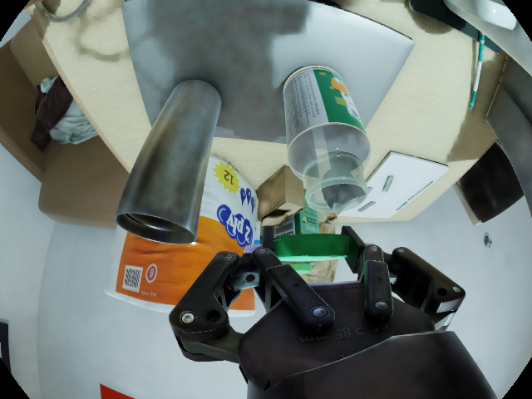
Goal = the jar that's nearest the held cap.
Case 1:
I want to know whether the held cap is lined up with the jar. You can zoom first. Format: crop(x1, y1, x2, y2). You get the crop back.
crop(200, 150, 400, 350)
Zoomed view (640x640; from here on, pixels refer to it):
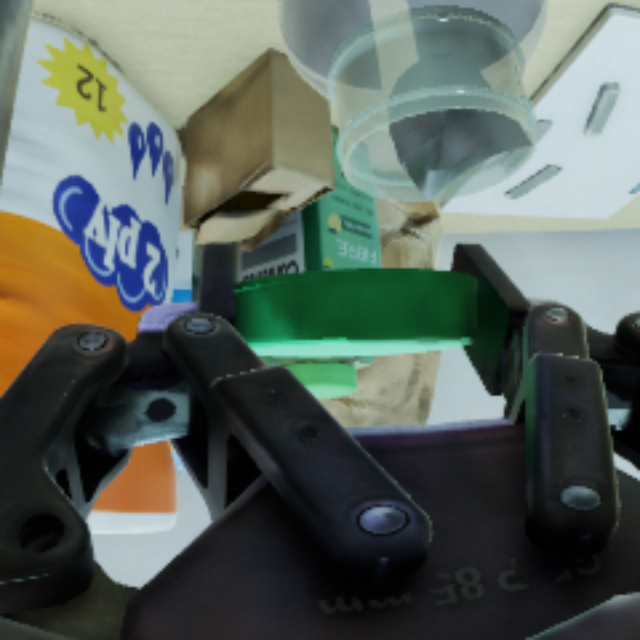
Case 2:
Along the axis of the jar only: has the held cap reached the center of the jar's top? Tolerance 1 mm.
No
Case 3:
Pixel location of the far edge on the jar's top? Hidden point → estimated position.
(439, 201)
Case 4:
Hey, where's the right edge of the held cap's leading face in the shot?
(477, 283)
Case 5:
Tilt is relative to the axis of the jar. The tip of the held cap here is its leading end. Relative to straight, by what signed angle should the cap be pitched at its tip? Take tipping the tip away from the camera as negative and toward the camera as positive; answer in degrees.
-8.5°
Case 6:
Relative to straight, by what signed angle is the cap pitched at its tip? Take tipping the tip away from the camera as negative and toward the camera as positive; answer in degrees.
+8.5°
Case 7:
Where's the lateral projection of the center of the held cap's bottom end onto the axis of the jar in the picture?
(457, 287)
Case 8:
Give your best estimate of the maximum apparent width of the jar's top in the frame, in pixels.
196 px
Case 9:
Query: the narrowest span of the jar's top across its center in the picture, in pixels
92 px
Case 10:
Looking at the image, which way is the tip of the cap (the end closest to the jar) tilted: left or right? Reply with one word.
right
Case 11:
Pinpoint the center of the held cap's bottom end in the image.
(351, 291)
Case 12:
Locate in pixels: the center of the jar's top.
(440, 160)
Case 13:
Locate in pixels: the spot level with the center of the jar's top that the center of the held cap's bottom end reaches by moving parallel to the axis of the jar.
(342, 162)
